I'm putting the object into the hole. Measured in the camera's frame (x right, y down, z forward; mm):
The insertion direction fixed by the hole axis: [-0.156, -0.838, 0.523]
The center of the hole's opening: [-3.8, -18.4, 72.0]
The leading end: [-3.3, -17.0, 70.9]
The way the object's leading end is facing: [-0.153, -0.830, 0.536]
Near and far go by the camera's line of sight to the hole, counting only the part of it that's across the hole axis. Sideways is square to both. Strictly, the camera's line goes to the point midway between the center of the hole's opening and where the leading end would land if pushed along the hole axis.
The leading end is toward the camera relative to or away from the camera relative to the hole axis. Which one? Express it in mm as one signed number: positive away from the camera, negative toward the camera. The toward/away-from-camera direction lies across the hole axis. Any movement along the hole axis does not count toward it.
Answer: -0.2

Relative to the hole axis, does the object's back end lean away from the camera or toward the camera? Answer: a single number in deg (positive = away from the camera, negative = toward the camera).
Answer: -1

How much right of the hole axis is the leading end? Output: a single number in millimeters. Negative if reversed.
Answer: 0.2

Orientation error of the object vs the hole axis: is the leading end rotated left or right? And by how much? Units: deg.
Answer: 0°
